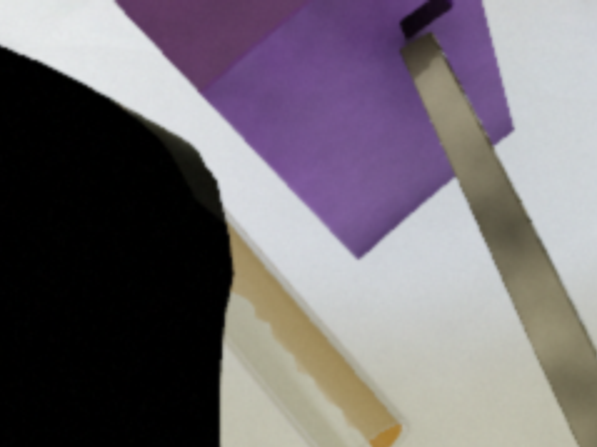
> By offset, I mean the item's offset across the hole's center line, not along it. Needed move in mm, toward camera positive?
1 mm

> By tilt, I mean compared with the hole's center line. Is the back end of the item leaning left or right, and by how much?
Left, 17°

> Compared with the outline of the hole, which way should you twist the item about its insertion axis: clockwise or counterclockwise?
Twist it clockwise.

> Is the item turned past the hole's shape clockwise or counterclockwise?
counterclockwise

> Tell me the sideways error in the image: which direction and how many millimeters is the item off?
Left, 5 mm
